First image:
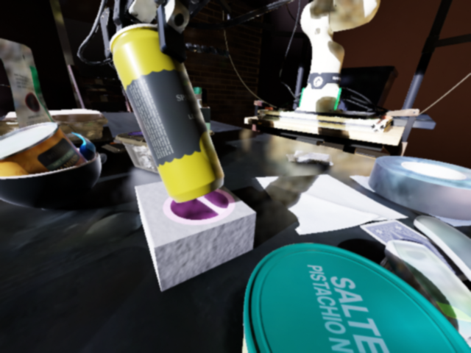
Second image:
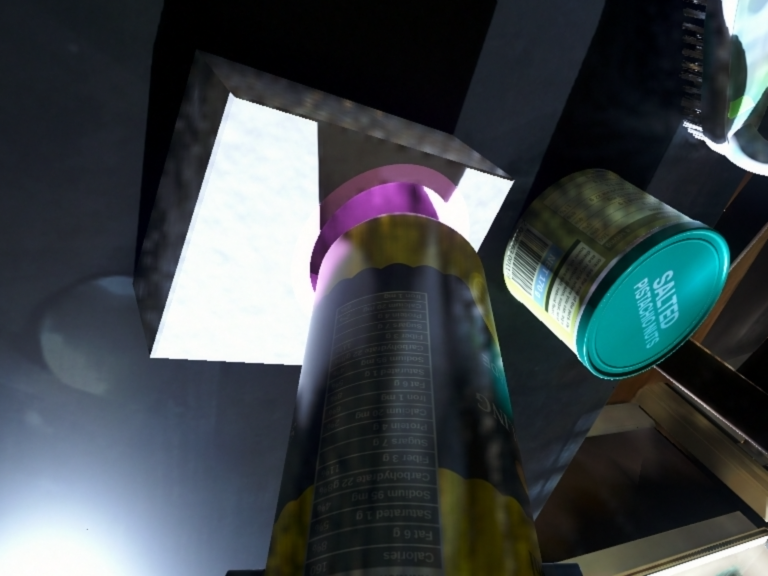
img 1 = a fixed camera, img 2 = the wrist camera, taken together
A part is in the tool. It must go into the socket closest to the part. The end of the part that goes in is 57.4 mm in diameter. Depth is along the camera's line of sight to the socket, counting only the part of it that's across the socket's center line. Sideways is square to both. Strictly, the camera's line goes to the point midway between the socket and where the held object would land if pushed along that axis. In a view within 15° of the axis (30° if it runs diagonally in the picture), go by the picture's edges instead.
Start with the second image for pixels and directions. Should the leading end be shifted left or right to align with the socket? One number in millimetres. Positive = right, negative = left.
-0.5
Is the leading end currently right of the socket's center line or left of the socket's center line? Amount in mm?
right, 0.5 mm
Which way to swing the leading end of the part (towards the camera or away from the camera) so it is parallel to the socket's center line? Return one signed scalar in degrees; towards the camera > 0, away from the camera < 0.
15.1
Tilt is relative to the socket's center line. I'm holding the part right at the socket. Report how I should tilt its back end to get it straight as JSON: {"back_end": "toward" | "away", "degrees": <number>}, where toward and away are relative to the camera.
{"back_end": "away", "degrees": 15.1}
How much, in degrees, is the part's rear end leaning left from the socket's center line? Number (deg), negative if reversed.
21.3
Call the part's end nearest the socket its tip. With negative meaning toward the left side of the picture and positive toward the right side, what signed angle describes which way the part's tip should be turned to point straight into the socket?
-21.3°
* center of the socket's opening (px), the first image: [200, 202]
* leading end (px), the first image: [200, 192]
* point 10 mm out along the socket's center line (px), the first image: [199, 194]
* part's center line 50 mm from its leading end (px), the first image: [181, 145]
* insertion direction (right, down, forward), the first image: [-0.04, 0.92, 0.40]
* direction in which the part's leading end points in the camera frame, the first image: [0.33, 0.93, 0.14]
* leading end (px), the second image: [401, 272]
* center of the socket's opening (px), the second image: [385, 255]
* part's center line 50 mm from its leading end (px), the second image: [402, 369]
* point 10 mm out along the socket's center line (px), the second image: [396, 269]
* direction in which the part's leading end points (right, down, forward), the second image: [0.02, -0.59, 0.81]
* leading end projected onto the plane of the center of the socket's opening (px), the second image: [386, 255]
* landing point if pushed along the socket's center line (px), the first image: [200, 203]
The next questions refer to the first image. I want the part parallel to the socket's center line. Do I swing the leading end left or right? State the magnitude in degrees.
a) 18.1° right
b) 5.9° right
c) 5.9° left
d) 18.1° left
d
